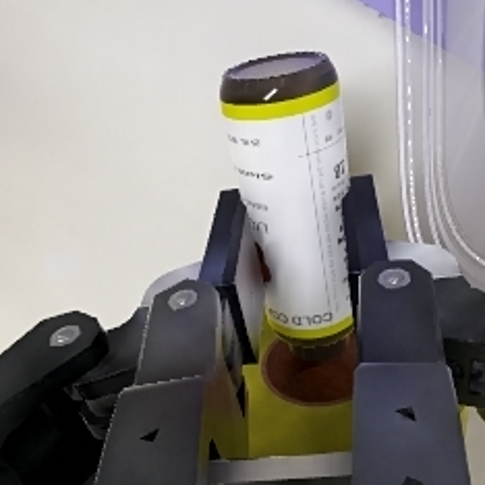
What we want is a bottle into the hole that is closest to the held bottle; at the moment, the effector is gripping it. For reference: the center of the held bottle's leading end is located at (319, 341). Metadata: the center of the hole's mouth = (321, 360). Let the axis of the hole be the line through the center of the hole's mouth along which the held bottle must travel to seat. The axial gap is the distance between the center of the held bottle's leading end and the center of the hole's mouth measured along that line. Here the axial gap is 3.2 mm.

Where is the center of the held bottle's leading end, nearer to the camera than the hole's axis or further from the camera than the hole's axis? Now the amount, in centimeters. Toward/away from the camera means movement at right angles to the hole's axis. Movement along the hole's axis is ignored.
0.40 cm further
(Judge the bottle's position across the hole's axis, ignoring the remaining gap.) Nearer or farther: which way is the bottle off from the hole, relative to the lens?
Farther
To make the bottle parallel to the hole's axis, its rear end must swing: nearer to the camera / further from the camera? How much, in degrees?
2.2° nearer
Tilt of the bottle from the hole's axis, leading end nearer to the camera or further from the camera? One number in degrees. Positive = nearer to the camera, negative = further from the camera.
2.2
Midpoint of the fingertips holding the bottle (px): (302, 218)
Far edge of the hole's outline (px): (316, 324)
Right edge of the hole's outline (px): (377, 352)
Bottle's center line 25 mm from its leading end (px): (306, 262)
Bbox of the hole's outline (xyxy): [265, 324, 377, 402]
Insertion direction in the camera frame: [0.14, 0.79, 0.60]
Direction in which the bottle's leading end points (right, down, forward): [0.16, 0.81, 0.57]
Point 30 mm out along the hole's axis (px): (308, 266)
